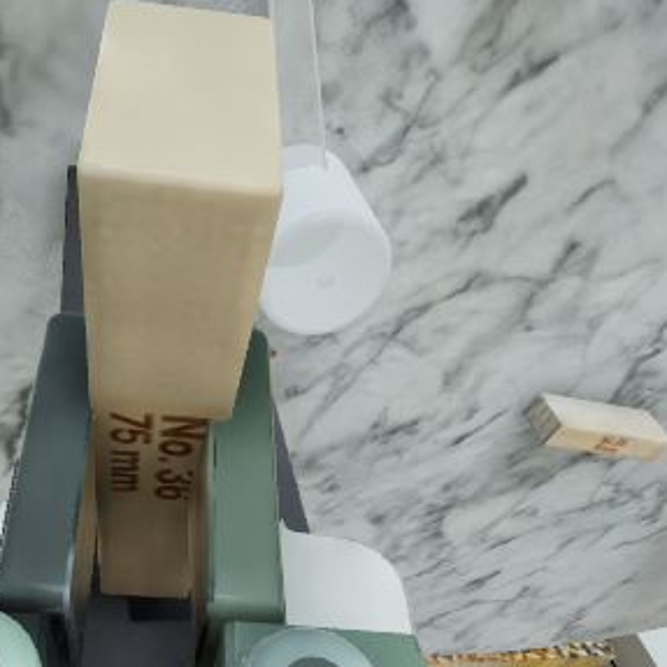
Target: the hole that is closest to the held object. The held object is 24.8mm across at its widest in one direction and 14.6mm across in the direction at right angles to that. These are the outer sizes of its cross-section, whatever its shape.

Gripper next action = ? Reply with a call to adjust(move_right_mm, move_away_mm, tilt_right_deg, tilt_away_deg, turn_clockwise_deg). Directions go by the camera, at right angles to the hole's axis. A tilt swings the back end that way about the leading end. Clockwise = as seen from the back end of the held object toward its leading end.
adjust(5.2, 0.6, -1, 10, -6)

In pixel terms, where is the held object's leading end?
(148, 531)

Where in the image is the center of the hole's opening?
(176, 552)

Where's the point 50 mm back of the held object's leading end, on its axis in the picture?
(167, 317)

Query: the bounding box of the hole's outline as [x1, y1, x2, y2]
[123, 493, 235, 622]

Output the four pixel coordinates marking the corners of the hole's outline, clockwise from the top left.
(123, 494), (215, 493), (235, 618), (129, 622)

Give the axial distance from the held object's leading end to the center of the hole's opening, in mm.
6.1 mm

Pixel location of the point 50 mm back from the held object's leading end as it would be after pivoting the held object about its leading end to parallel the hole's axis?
(166, 270)
